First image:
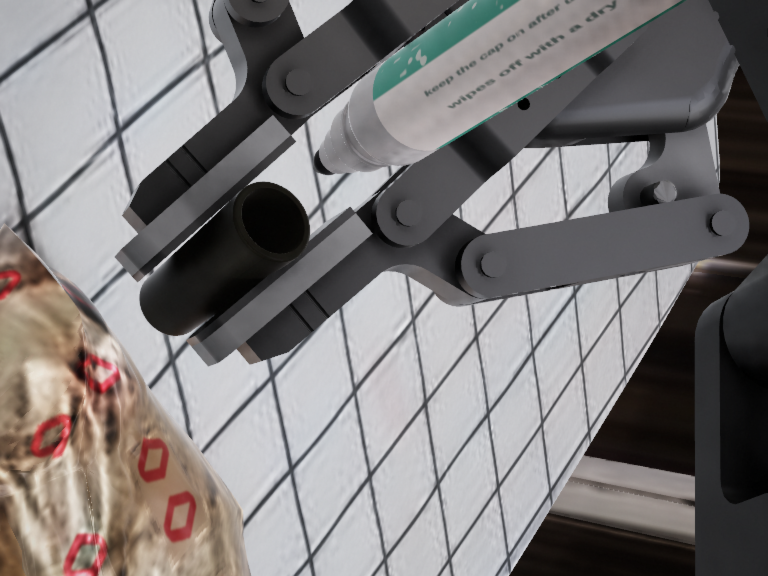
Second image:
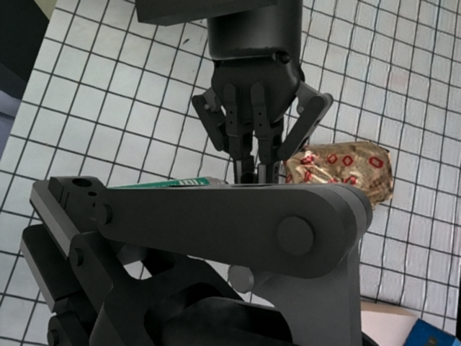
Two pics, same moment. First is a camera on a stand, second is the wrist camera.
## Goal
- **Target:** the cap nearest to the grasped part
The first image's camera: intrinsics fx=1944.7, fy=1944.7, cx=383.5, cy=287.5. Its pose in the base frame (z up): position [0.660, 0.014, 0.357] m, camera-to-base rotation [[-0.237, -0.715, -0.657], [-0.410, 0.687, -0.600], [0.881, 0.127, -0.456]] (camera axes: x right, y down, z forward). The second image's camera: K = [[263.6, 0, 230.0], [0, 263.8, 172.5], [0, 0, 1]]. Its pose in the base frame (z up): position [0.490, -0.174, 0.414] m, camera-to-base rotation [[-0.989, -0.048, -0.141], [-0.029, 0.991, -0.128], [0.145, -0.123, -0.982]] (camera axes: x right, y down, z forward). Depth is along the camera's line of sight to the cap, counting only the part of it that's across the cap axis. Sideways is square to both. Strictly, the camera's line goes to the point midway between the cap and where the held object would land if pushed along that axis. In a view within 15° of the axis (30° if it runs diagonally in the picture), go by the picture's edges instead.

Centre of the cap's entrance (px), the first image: (273, 220)
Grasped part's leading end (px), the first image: (316, 168)
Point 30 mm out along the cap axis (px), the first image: (357, 152)
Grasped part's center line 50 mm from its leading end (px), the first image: (460, 73)
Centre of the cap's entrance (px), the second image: (247, 179)
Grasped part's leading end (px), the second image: (228, 183)
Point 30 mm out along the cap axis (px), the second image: (230, 175)
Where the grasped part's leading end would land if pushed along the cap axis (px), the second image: (243, 186)
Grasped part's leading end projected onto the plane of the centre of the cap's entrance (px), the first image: (242, 230)
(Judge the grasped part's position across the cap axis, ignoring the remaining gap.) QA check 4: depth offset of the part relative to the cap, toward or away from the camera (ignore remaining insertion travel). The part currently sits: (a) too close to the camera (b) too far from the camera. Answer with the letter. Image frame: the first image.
a
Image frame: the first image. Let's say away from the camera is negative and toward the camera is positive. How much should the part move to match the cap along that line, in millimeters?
-7 mm
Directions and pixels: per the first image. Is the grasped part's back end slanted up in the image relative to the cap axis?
No
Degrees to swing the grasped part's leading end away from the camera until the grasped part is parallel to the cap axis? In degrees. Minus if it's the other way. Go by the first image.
-9.6
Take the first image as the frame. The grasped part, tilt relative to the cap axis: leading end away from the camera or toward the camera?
Away
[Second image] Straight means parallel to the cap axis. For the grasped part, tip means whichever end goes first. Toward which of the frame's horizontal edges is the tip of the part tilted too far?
Toward the top edge
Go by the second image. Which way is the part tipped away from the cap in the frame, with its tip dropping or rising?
rising
